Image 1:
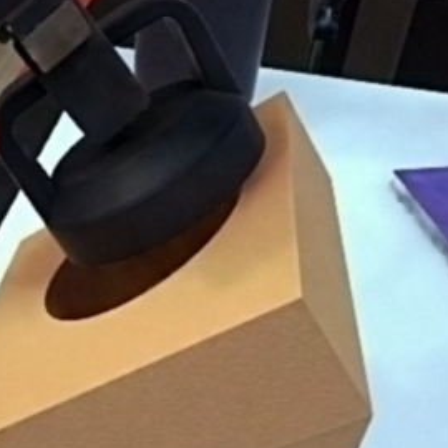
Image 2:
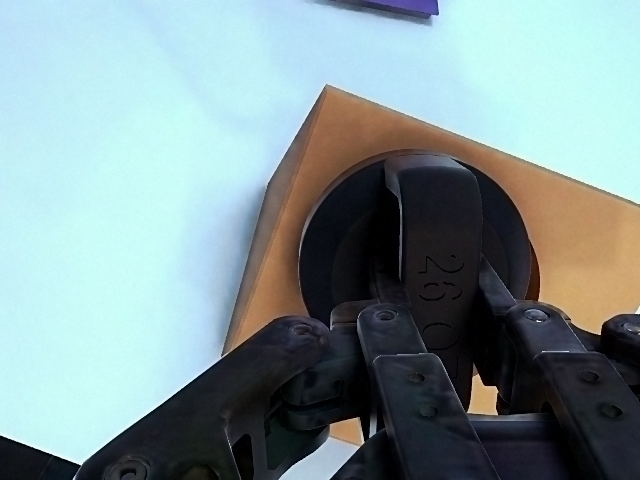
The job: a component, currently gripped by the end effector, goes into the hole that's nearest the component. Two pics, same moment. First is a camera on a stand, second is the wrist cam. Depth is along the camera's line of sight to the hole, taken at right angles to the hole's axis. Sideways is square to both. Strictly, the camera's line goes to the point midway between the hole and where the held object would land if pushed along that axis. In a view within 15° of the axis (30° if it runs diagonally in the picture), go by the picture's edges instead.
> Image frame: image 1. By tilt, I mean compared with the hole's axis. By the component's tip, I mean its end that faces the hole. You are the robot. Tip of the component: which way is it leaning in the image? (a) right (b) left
b

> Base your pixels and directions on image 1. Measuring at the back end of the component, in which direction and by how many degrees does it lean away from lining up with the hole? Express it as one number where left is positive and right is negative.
-2°

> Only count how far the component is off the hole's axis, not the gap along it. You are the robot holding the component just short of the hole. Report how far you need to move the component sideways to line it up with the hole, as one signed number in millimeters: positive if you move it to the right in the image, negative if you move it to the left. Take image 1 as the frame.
-14.5 mm

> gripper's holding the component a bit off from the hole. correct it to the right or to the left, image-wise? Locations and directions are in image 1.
to the left

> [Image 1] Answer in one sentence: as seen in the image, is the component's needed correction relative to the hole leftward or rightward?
Its needed correction is leftward.

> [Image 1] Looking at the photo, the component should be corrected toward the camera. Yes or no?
Yes
